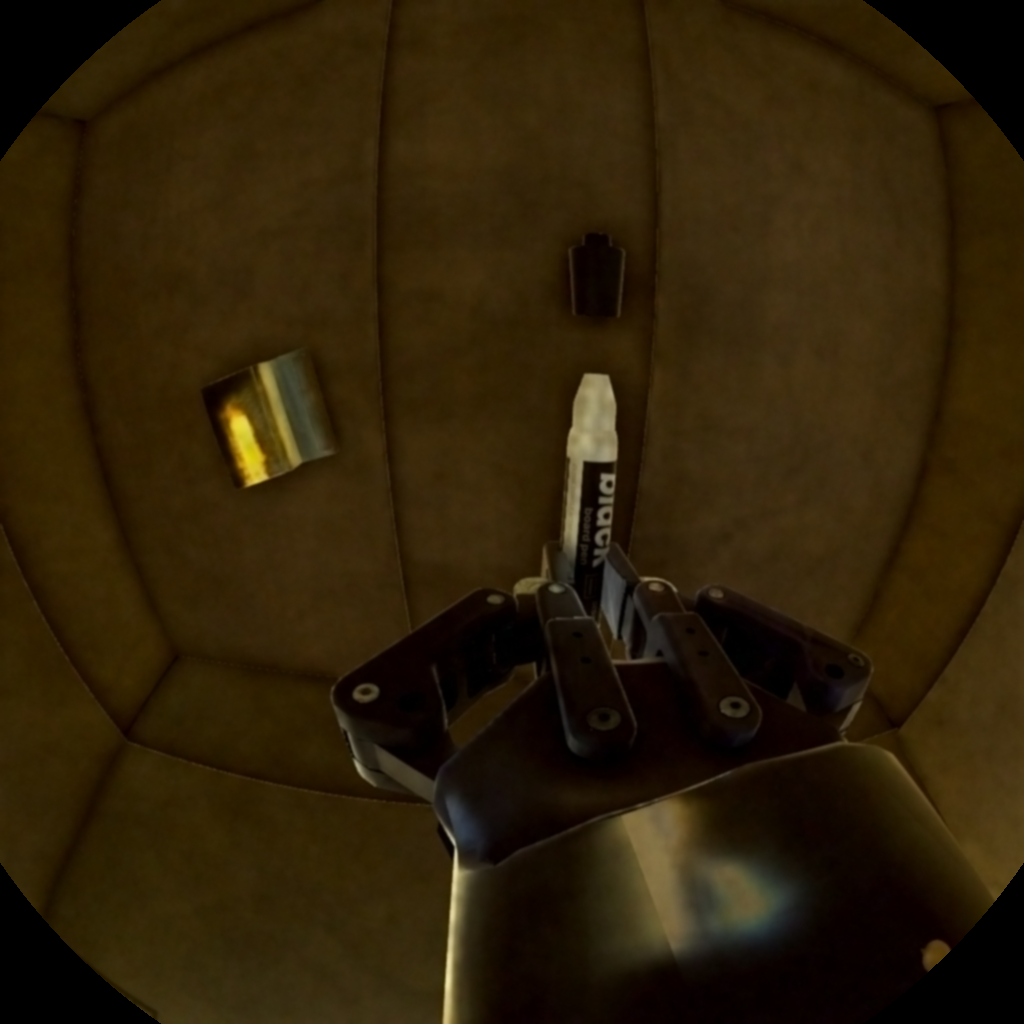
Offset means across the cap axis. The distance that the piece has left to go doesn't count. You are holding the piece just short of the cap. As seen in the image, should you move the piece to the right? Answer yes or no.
No

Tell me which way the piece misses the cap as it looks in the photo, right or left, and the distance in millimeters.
Right, 0.6 millimeters

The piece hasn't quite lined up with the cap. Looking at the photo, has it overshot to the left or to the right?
It has overshot to the right.

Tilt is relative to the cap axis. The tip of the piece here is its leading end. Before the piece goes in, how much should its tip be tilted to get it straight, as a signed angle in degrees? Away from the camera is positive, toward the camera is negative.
-10°

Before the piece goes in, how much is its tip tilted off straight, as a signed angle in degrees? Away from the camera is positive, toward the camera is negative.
+10°
